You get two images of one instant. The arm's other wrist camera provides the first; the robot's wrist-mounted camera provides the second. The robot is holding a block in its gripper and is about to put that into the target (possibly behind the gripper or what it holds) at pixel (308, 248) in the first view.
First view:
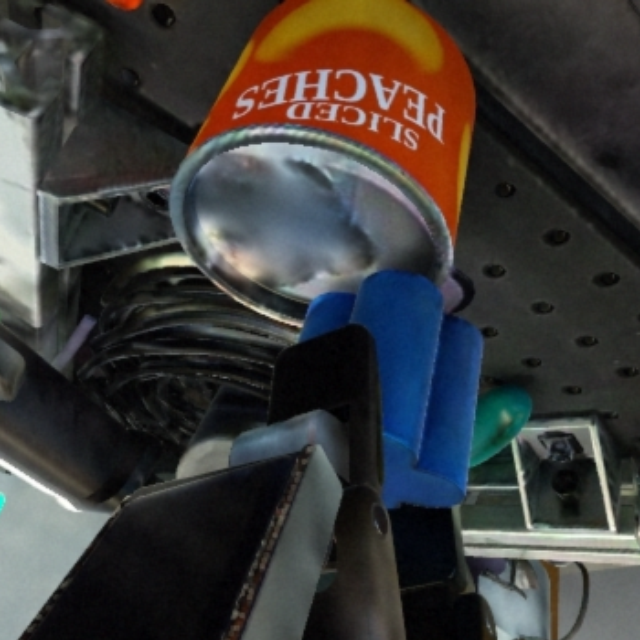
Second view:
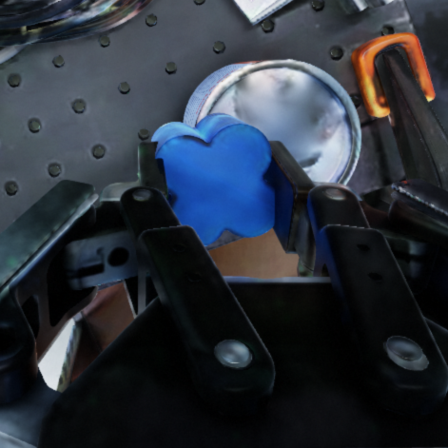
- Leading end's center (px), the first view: (394, 326)
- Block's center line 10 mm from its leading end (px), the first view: (387, 360)
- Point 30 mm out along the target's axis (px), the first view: (270, 357)
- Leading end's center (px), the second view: (200, 163)
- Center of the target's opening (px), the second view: (276, 142)
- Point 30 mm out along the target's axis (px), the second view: (301, 156)
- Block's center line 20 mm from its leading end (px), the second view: (208, 173)
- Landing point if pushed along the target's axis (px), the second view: (200, 162)
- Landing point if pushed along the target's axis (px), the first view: (396, 321)
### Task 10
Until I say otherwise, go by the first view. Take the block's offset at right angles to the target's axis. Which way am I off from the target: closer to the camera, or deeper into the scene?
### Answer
Deeper into the scene.
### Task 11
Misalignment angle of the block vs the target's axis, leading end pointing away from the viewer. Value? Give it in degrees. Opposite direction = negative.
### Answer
0
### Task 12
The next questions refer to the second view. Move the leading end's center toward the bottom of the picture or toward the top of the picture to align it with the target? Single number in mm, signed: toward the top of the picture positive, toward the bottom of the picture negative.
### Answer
8.3
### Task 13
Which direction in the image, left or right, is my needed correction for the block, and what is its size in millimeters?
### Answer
Right, 29.3 mm
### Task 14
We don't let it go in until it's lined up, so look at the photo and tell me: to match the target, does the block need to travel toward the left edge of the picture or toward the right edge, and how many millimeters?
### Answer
Toward the right edge, 29.3 mm
